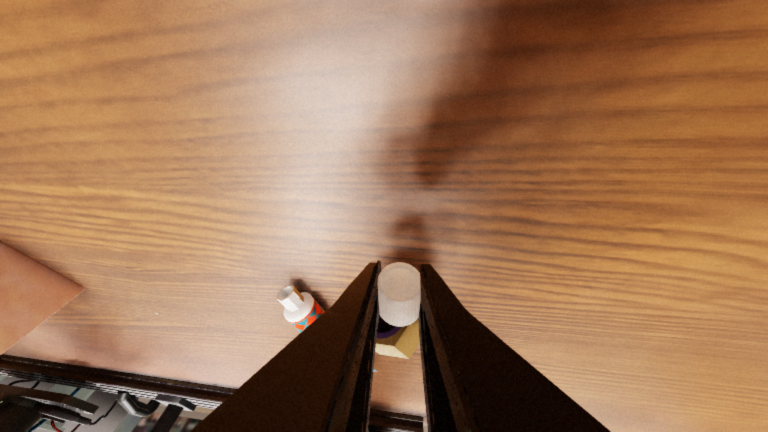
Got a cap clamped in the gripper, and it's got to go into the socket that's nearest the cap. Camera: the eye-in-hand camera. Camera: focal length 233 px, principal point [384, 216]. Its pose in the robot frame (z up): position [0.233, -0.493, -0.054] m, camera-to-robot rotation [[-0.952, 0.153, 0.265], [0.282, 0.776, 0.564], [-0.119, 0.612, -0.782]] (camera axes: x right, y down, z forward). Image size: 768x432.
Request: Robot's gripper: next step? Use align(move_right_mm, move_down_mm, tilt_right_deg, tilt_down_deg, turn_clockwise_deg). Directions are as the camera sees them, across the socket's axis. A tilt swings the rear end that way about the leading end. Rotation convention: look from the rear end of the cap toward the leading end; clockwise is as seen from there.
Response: align(-11.8, -3.3, -16, 5, 0)
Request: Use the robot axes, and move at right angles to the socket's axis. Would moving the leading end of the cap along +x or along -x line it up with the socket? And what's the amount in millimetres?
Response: +x, 12.0 mm
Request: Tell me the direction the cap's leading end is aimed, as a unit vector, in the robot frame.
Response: [0.27, 0.96, -0.10]
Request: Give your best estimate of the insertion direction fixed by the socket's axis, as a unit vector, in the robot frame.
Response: [0.00, 0.98, -0.22]
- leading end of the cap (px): [399, 303]
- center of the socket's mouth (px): [382, 311]
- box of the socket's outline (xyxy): [363, 291, 401, 332]
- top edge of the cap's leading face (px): [398, 283]
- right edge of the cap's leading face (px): [422, 304]
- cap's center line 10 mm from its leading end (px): [399, 291]
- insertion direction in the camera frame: [0.30, 0.63, 0.72]
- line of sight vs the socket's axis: 25.7°
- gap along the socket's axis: 15.1 mm
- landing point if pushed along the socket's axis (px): [407, 316]
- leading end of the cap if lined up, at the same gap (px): [371, 299]
